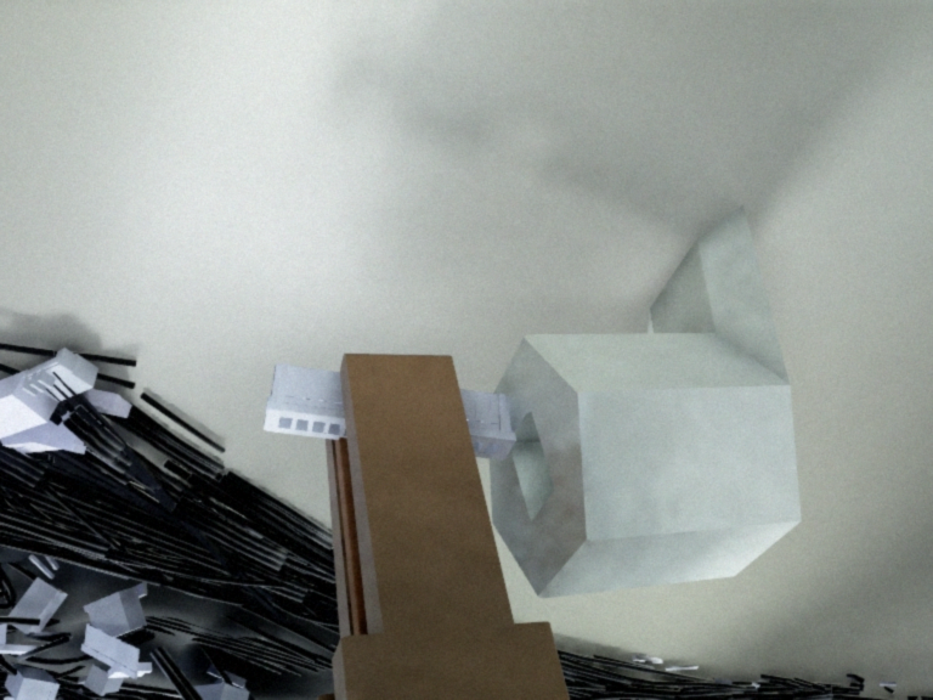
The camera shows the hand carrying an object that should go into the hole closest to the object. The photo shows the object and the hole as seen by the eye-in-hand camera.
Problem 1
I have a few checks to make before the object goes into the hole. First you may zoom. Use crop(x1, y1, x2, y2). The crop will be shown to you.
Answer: crop(260, 260, 670, 670)
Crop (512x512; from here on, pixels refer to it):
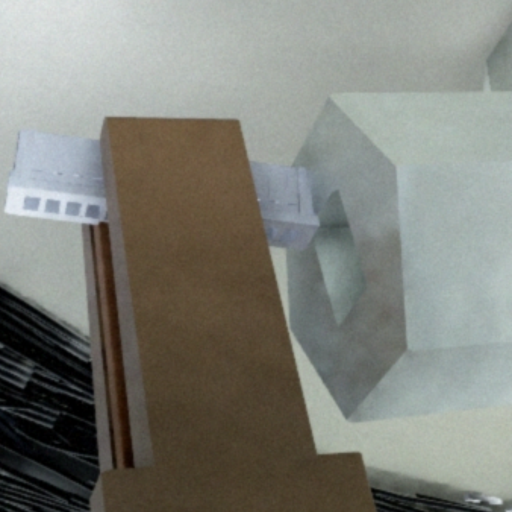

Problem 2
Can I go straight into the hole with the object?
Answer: No. Tilt the object's rear end 10° down in the image and 7° closer to the camera, pivoting on its leading end. Shift the object 5 mm down in the image and 5 mm closer to the camera. Then guide it straight in.

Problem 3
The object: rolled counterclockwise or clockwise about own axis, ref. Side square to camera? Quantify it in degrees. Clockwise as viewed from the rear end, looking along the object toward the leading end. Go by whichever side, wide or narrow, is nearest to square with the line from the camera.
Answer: Counterclockwise, 36°

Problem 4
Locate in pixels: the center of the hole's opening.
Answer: [337, 256]

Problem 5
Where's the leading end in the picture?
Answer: [311, 208]

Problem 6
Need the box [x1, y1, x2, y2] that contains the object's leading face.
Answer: [303, 165, 320, 251]

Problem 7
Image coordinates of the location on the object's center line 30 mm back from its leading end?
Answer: [21, 170]

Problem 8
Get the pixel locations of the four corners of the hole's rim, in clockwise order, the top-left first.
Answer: [337, 183], [368, 286], [337, 328], [310, 228]

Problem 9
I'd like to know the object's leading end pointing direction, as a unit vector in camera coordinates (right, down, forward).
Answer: [0.97, 0.14, 0.21]

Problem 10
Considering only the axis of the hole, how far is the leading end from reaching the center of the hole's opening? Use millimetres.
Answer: 0 mm

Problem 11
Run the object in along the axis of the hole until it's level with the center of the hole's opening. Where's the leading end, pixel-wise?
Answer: [315, 208]

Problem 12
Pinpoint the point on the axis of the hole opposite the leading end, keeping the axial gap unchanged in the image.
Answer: [333, 256]
